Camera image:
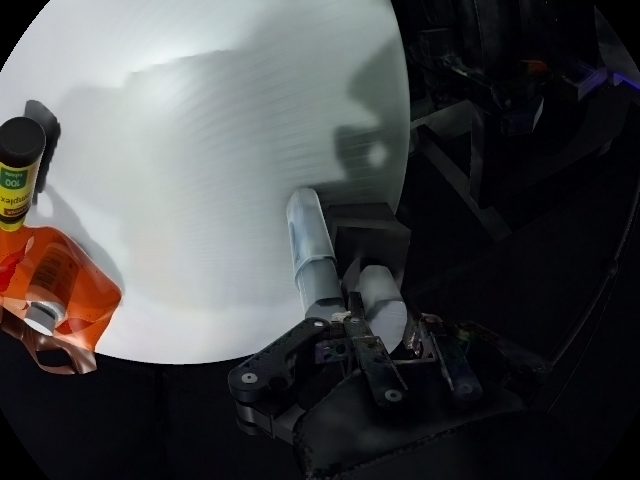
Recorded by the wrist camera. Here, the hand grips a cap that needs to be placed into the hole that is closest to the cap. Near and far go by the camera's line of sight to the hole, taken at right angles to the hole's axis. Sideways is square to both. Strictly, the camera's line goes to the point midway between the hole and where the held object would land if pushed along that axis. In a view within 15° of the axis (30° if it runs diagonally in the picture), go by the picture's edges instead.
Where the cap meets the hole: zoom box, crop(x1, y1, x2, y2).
crop(270, 210, 420, 360)
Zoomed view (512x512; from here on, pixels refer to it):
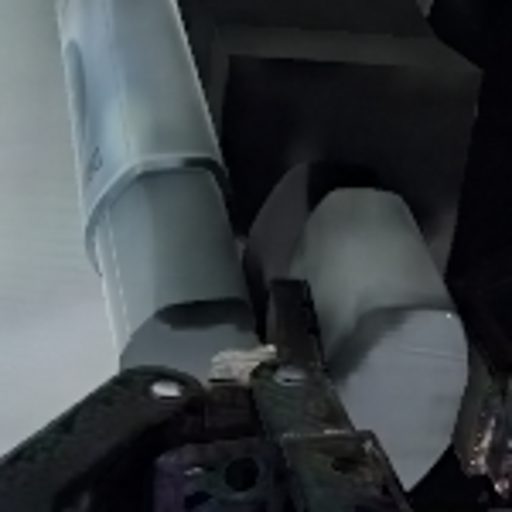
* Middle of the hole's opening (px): (319, 265)
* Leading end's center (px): (349, 284)
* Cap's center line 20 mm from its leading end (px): (364, 334)
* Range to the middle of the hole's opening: 20.2 cm
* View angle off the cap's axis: 32°
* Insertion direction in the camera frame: [-0.03, -0.29, 0.96]
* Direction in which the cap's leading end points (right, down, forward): [0.03, -0.32, 0.95]
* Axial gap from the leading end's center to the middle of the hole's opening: 13.1 mm
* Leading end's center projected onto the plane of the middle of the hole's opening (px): (337, 257)
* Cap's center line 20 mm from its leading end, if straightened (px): (370, 331)

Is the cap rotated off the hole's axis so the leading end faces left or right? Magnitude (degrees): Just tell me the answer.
4° right

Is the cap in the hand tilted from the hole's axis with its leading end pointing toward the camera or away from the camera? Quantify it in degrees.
0°

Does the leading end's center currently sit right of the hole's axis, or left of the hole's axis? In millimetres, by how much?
4.7 mm right

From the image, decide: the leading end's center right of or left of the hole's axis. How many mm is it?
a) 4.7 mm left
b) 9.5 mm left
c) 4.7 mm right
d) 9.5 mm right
c
